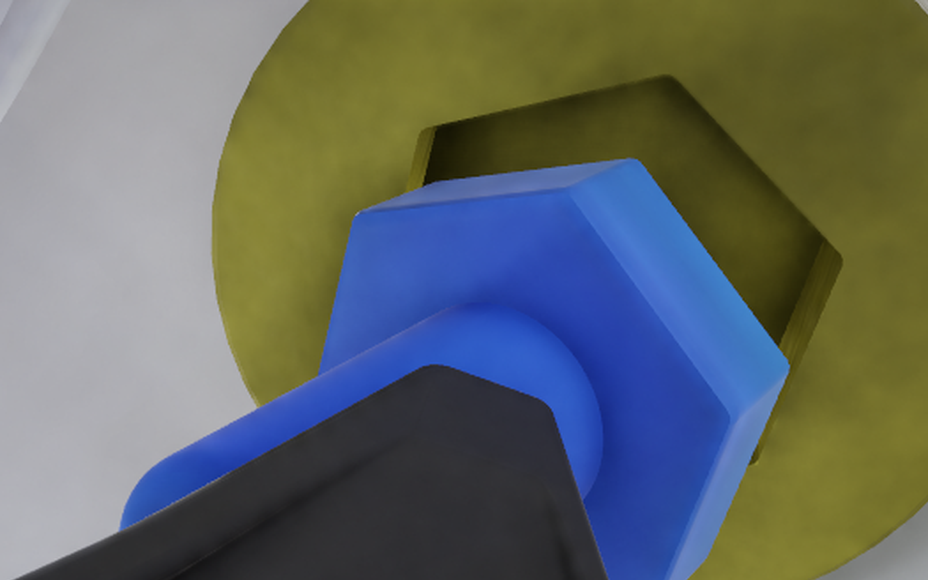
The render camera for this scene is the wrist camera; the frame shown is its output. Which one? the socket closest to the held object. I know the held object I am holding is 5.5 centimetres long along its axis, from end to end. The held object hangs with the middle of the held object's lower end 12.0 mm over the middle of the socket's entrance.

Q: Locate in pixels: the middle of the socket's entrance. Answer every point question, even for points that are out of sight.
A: (594, 303)
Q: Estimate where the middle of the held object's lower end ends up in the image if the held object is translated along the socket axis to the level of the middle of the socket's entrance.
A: (580, 316)
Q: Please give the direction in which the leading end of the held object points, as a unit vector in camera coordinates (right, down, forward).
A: [0.55, -0.31, 0.77]
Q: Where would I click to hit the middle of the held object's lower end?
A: (567, 368)
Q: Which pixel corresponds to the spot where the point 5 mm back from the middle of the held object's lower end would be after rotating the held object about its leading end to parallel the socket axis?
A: (562, 391)
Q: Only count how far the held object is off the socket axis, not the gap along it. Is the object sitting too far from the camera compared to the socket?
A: Yes
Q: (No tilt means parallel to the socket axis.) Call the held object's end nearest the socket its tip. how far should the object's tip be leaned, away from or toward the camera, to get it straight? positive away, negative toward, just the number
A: -2.7°
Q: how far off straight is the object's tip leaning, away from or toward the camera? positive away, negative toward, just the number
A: +2.7°
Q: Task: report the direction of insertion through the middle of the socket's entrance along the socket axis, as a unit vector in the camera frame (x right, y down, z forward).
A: [0.20, -0.47, 0.86]
